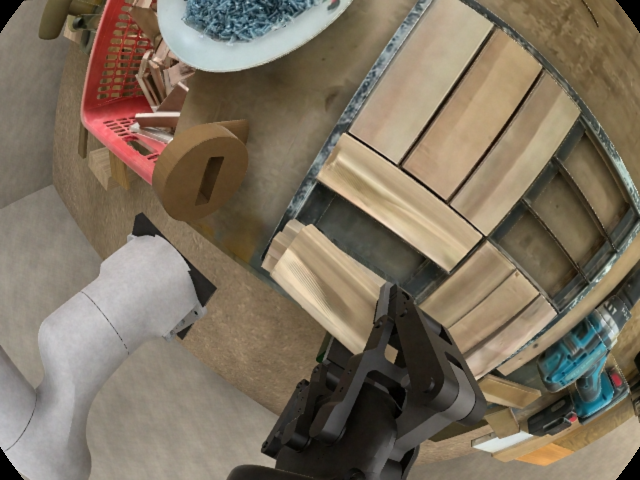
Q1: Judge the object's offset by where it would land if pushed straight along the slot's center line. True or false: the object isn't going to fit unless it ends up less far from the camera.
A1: False

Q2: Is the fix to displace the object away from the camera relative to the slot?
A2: Yes

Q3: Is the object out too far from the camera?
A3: No

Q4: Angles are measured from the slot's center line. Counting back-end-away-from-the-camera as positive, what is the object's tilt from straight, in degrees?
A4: 4 degrees

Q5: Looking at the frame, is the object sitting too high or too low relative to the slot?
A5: Too high

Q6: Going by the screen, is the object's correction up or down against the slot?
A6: The correction is down on the screen.

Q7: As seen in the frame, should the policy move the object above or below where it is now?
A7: Below
